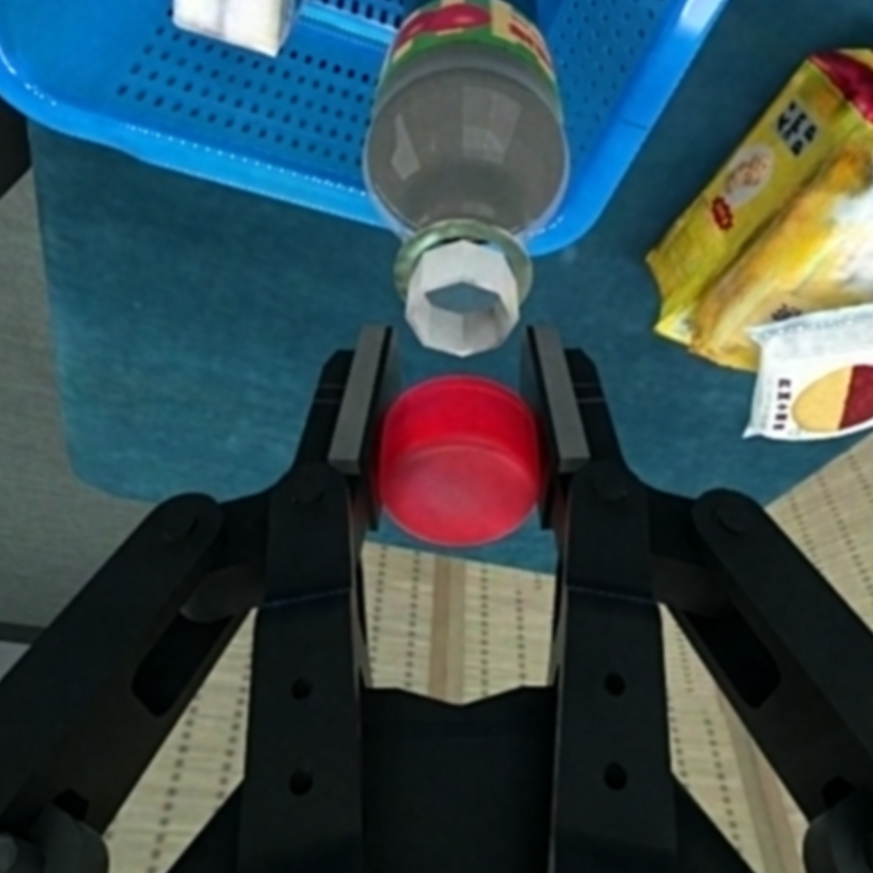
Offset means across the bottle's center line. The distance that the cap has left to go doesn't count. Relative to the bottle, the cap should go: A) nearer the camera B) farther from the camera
A
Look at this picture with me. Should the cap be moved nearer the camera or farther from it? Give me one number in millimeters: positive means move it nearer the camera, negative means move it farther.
+7.1 mm
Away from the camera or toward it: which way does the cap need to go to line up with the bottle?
toward
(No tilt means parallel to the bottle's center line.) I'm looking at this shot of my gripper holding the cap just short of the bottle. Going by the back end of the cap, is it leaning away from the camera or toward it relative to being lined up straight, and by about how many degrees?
Toward the camera, 13°
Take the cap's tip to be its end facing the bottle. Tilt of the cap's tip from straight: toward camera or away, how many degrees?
Away, 13°
